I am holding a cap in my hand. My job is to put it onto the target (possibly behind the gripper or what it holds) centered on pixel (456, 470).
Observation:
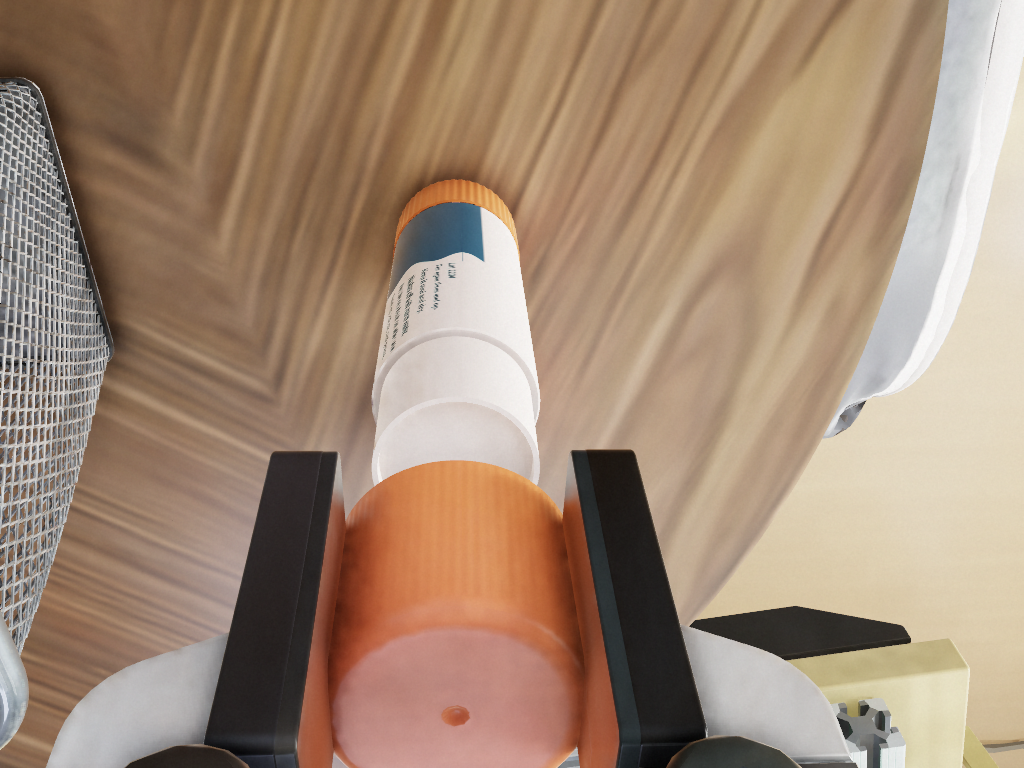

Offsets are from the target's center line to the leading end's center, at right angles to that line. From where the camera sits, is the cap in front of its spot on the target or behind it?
in front
